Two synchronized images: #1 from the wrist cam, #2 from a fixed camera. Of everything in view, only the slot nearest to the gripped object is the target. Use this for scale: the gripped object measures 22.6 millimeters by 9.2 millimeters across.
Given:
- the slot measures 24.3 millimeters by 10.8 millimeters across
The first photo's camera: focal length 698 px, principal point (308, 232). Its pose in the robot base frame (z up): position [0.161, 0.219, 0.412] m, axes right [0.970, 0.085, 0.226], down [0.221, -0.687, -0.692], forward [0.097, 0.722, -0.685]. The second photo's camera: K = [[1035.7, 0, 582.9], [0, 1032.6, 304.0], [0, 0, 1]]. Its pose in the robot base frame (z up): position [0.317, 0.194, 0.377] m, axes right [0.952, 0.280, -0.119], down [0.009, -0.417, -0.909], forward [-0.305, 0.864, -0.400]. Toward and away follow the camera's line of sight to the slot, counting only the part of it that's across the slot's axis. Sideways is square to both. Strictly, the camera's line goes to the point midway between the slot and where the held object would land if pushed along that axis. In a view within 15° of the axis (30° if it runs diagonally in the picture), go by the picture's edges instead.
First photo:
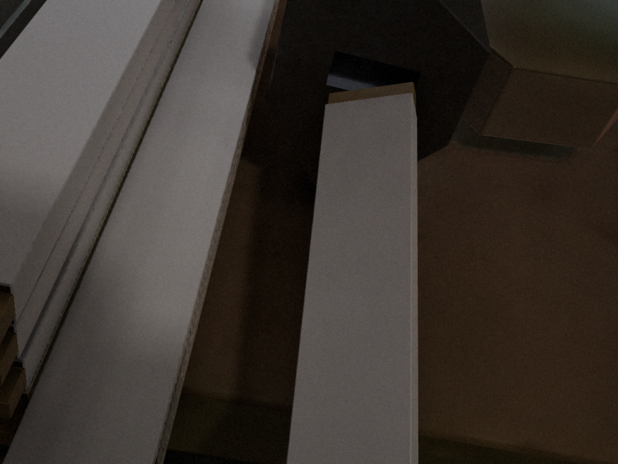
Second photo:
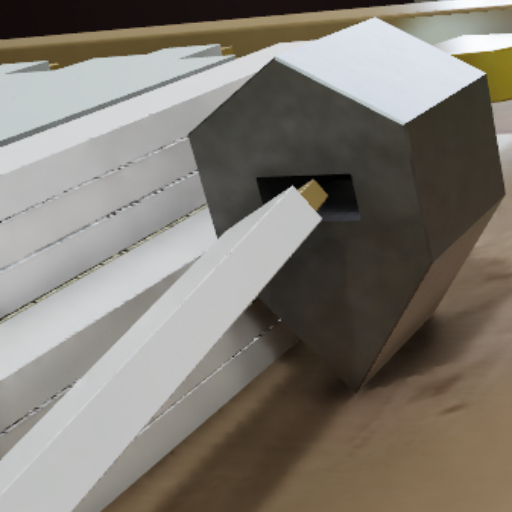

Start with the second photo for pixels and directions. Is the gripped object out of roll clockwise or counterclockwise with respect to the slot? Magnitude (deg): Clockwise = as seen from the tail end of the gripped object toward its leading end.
27° counterclockwise
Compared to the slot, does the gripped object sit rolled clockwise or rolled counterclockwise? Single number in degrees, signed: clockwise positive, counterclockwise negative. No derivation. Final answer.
-27
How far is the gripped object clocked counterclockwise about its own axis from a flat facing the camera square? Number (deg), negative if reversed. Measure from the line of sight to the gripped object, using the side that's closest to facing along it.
-10
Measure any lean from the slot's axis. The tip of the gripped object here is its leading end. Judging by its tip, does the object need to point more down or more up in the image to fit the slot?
down
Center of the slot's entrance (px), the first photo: (373, 78)
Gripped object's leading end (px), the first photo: (372, 93)
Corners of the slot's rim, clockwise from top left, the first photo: (335, 50), (422, 72), (409, 105), (325, 84)
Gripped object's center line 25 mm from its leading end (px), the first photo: (368, 163)
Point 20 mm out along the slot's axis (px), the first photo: (371, 120)
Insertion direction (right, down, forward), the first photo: [0.08, -0.69, 0.72]
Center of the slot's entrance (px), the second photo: (308, 198)
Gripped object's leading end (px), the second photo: (287, 209)
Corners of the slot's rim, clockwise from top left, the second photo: (255, 177), (350, 173), (361, 220), (267, 222)
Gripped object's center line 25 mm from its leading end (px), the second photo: (230, 271)
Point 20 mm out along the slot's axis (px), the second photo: (258, 230)
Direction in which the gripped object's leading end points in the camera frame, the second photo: [0.22, -0.56, 0.79]
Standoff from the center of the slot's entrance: 8.2 mm
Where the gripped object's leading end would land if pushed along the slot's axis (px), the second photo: (306, 197)
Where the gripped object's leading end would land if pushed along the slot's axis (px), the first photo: (372, 77)
